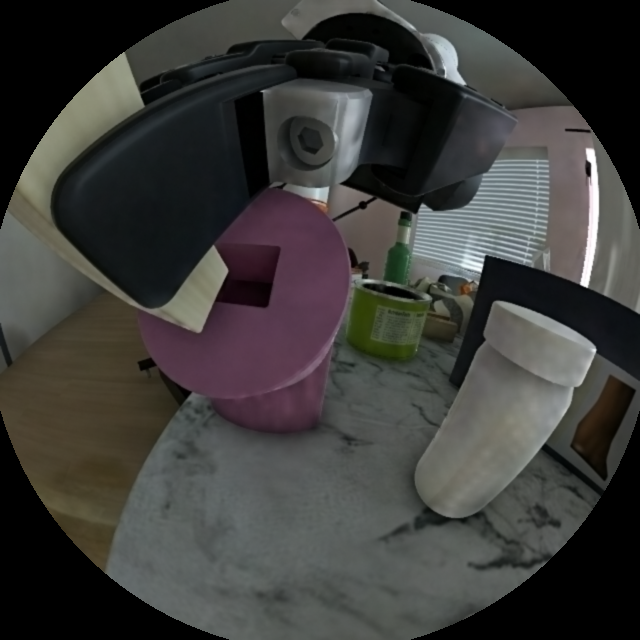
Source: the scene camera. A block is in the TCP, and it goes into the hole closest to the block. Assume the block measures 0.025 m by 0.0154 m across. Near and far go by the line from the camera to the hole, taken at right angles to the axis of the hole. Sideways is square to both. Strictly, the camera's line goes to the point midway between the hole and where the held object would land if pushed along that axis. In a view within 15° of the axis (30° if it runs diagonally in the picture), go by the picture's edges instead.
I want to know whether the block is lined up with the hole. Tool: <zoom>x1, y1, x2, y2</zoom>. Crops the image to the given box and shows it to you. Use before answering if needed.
<zoom>80, 200, 360, 480</zoom>
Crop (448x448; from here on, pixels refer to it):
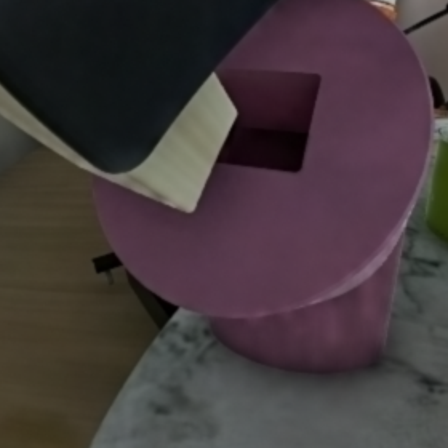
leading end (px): [150, 140]
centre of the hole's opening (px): [236, 113]
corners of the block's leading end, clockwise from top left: [121, 83], [241, 112], [194, 216], [78, 166]
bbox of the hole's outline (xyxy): [158, 68, 322, 173]
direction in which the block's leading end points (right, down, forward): [-0.04, 0.31, 0.95]
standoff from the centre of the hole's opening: 14.3 mm
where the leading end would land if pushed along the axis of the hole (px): [192, 170]
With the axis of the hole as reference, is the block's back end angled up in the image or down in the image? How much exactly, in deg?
up, 3.7°
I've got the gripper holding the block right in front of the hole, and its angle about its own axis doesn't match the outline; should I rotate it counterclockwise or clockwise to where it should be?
Rotate it 9.2° counterclockwise.
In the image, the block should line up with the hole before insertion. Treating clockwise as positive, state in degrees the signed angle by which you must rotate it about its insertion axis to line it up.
-9.2°
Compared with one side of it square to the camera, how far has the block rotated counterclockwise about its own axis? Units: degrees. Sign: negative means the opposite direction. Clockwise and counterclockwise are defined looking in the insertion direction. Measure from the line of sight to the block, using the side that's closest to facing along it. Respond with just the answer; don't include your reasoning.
16.8
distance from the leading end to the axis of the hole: 12.9 mm
